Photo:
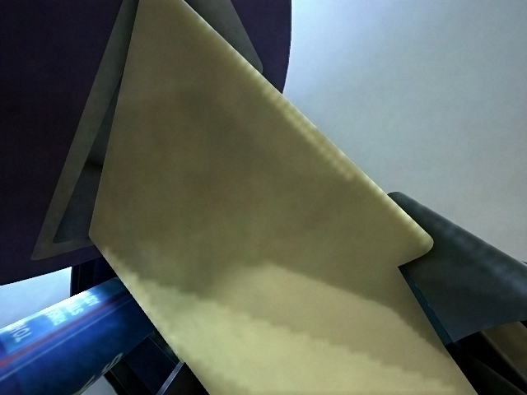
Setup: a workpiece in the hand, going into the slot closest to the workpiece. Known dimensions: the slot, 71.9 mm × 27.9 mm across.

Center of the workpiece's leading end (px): (153, 156)
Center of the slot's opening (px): (151, 163)
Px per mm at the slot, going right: 3.6
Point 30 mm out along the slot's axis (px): (208, 239)
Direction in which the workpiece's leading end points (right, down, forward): [-0.68, -0.73, 0.10]

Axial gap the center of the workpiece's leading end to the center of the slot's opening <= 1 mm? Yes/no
Yes
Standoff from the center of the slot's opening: 0.9 mm
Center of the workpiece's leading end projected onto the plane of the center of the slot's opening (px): (151, 154)

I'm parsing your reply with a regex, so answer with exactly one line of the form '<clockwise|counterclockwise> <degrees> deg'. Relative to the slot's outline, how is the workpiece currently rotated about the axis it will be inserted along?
counterclockwise 8 deg

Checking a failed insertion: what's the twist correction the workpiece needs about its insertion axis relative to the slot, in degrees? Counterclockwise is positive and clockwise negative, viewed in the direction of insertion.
-8°

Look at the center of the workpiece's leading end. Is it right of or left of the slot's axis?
Right

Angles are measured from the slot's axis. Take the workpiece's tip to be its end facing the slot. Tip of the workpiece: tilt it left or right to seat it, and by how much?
Right by 3°

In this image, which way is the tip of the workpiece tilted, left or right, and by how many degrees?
Left, 3 degrees

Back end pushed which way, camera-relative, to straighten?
Toward the camera.

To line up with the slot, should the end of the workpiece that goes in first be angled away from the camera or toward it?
away

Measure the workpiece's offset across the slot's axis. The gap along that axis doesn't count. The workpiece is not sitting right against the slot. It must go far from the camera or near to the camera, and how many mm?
Far from the camera, by 3.4 mm.

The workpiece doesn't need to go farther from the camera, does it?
Yes, it does.
